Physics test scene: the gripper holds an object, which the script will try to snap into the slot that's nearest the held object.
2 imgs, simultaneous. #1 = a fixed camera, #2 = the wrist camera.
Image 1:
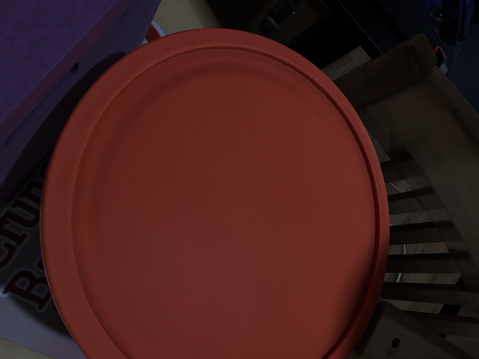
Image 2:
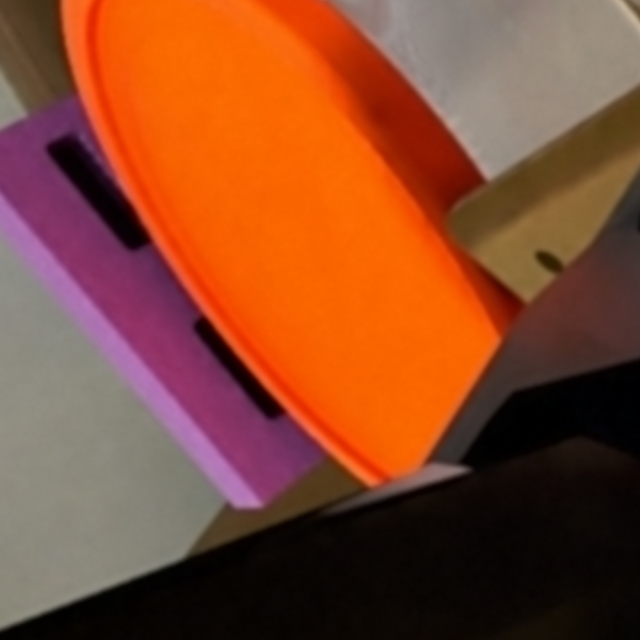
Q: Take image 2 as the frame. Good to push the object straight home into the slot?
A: Not yet. Swing the object's rear end 3° right and 2° down in the image, pivoting on its leading end. Twist it 12° clockwise, as seen from its rear end. Then slide it straight in.
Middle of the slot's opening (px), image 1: [43, 103]
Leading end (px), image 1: [369, 328]
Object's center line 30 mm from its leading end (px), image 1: [407, 349]
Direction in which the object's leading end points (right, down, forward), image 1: [-0.78, -0.52, -0.34]
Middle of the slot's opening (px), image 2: [245, 364]
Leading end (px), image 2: [516, 273]
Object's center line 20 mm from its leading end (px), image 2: [565, 248]
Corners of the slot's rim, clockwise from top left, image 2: [189, 325], [220, 304], [300, 402], [270, 424]
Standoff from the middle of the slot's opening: 167.8 mm
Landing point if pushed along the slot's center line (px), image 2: [246, 365]
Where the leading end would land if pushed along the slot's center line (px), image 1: [43, 104]
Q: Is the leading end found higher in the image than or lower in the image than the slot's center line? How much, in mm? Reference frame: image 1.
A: Lower, 0.3 mm
